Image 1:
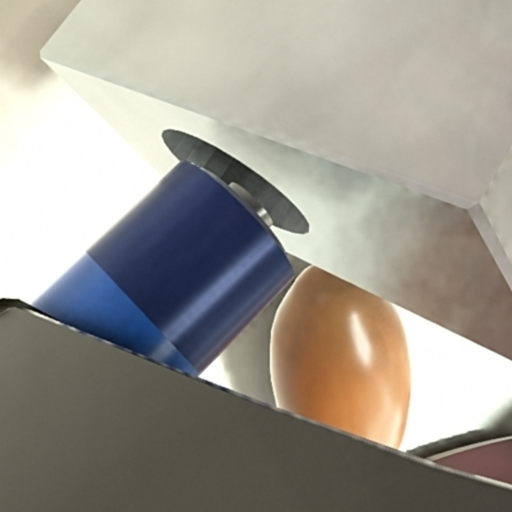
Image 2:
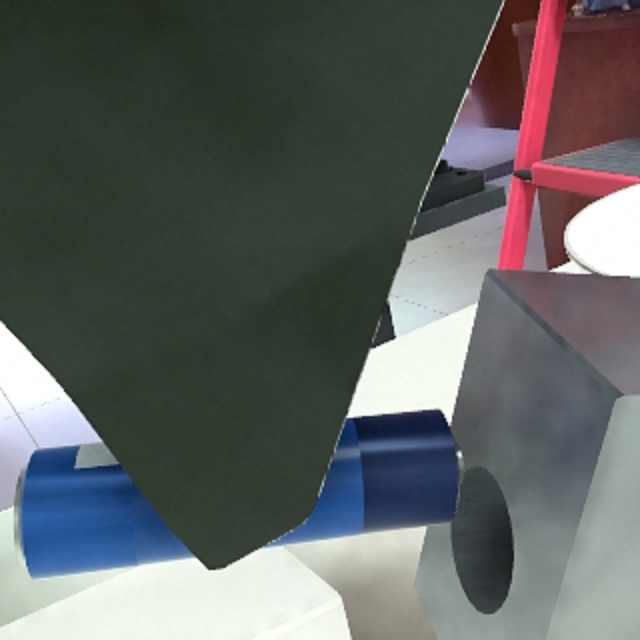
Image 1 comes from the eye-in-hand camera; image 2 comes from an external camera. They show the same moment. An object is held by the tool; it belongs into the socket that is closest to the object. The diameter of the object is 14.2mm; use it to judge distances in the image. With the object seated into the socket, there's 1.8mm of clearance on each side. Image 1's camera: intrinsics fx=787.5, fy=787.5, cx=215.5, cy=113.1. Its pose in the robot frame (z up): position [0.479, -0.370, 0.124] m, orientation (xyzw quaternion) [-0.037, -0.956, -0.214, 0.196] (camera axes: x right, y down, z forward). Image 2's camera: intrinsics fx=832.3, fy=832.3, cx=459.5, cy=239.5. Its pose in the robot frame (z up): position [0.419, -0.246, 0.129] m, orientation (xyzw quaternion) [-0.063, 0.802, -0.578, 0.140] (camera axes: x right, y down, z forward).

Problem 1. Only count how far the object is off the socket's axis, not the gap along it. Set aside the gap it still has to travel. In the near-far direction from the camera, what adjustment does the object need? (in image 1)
Move it farther from the camera.

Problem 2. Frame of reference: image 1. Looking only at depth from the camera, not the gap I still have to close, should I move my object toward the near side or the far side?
Toward the far side.

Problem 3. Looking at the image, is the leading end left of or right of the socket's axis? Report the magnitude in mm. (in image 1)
2.5 mm right

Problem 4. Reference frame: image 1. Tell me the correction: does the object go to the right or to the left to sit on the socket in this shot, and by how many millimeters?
To the left, 2.5 millimeters

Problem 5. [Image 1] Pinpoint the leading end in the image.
[251, 203]

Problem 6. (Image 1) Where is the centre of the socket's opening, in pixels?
[234, 183]

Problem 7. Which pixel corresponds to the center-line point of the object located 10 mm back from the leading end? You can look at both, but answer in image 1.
[170, 284]

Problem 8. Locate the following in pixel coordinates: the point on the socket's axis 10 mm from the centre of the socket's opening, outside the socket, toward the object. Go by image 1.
[177, 266]

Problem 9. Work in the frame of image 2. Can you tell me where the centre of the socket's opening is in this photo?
[480, 538]

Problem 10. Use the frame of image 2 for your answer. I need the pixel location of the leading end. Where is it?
[458, 463]

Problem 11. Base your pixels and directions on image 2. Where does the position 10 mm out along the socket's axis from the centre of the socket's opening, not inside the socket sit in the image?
[406, 545]

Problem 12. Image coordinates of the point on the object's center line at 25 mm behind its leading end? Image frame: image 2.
[257, 487]

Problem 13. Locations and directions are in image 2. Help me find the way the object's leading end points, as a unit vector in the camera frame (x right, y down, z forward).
[0.96, -0.04, 0.26]

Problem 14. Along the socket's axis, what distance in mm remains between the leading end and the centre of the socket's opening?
2.7 mm

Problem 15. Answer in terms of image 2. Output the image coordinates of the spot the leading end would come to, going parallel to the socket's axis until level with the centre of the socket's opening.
[476, 462]

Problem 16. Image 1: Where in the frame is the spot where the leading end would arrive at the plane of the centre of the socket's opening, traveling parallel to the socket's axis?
[267, 179]
